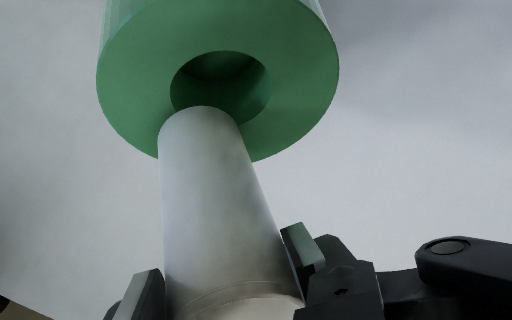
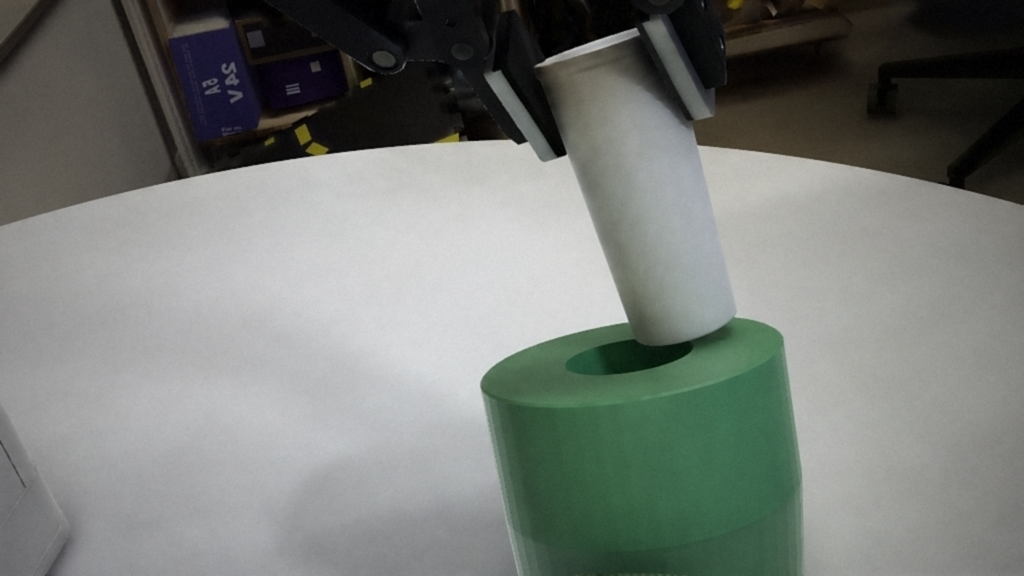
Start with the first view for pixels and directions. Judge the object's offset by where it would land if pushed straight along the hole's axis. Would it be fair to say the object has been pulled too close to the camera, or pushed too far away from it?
pushed
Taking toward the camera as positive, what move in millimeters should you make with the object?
17.4 mm
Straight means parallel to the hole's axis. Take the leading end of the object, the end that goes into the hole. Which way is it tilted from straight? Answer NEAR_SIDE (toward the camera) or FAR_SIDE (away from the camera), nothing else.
FAR_SIDE
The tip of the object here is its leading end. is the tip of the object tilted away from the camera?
yes
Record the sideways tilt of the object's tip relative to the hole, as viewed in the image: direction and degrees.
Left, 5°
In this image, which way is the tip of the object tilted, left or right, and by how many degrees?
Left, 5 degrees
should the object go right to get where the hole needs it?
yes
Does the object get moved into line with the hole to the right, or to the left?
right
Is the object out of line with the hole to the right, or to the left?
left
